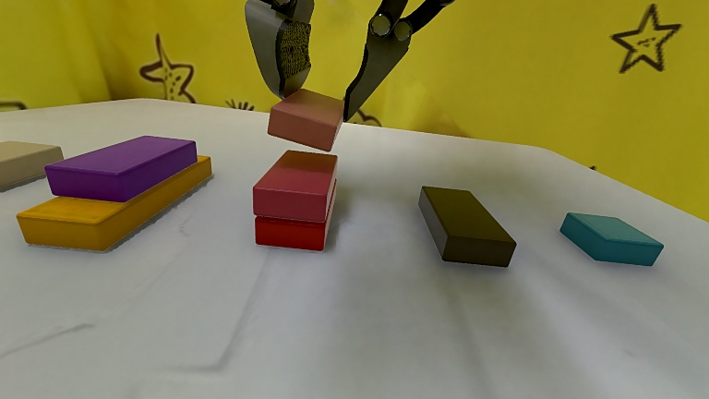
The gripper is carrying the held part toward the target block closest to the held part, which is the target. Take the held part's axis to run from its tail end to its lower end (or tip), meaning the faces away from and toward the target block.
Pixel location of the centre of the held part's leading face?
(310, 127)

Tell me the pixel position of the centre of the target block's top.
(303, 167)

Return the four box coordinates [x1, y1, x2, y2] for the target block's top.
[250, 148, 338, 195]

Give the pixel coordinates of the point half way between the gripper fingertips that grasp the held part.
(316, 116)

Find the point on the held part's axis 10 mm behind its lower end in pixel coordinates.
(314, 109)

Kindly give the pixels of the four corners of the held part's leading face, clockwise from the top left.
(265, 134), (297, 108), (342, 122), (330, 153)

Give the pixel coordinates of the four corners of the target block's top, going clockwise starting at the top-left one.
(286, 148), (338, 154), (327, 195), (250, 187)

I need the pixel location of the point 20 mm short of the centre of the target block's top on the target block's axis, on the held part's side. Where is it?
(304, 125)

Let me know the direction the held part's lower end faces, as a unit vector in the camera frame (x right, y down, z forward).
[-0.28, 0.84, 0.46]

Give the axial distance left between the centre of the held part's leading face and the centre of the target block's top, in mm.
14.7 mm

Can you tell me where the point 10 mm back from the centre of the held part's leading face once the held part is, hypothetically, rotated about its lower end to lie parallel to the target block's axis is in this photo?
(311, 108)

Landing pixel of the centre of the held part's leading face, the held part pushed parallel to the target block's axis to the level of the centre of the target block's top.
(309, 154)

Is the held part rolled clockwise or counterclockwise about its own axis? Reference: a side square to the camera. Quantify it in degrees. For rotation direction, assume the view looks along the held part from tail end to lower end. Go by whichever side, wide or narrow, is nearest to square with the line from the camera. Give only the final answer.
clockwise, 7°

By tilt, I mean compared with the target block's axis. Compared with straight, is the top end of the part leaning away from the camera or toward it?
Toward

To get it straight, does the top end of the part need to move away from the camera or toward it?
Away

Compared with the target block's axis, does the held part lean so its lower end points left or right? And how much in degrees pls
left, 9°

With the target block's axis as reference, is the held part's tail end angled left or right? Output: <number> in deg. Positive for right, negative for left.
9

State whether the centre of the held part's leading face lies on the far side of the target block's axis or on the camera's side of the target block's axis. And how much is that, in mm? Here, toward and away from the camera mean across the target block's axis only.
far side, 24.1 mm
